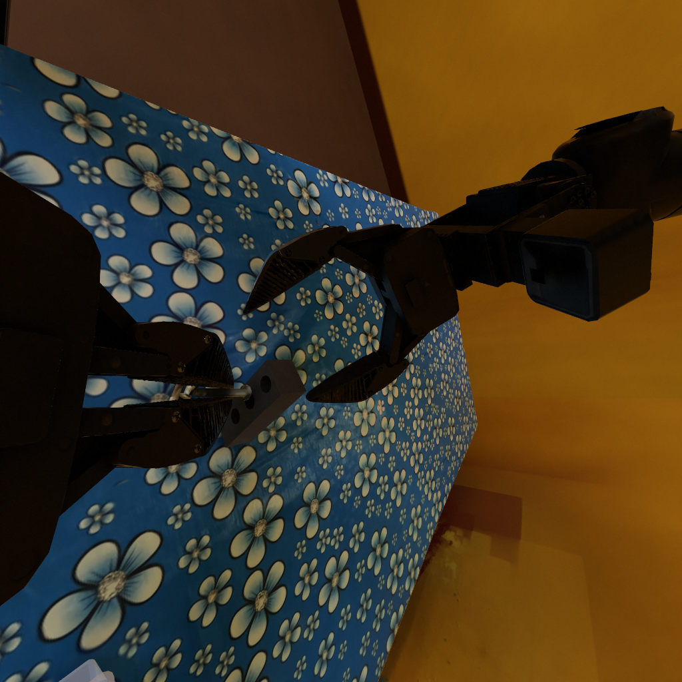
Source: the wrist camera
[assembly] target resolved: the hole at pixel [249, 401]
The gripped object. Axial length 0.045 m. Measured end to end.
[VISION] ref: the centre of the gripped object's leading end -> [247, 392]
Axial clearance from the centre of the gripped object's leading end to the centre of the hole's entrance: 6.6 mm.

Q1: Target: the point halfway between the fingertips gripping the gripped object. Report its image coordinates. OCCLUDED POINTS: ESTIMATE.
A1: [227, 392]

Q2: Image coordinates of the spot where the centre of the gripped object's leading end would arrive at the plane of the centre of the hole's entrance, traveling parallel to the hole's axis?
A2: [255, 391]

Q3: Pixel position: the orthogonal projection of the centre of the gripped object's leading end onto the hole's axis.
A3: [242, 402]

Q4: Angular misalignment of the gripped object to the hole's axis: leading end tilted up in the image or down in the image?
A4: down

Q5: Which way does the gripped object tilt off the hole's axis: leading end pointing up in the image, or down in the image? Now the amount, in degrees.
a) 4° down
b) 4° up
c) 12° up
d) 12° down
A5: a

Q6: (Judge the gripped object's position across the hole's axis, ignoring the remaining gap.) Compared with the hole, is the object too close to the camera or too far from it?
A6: Too close

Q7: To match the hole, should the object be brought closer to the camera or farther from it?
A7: Farther

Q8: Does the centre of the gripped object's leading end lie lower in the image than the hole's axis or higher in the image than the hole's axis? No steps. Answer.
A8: higher

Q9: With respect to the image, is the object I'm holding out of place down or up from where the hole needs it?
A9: up

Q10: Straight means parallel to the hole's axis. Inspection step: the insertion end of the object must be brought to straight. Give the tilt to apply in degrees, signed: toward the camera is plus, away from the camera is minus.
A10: 14°

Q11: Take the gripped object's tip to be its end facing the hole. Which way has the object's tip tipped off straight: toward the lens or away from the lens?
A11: Away from the lens, by 14°.
